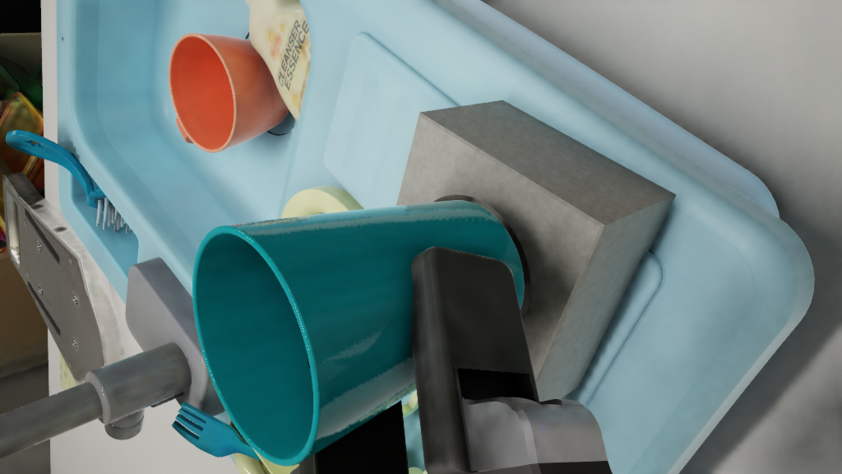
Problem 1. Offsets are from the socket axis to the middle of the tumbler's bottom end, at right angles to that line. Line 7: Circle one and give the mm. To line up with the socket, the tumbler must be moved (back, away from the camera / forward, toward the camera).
Back, away from the camera, 10.3 mm

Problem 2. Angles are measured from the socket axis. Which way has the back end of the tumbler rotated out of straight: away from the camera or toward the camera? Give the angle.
Away from the camera, 3.3°

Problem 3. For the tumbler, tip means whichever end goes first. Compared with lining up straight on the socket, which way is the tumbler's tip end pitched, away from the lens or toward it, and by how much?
Toward the lens, 3.3°

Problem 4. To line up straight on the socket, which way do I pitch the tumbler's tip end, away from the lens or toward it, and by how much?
Away from the lens, 3.3°

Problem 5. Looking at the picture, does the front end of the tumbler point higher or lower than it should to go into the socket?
lower

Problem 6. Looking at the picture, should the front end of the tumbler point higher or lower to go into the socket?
higher
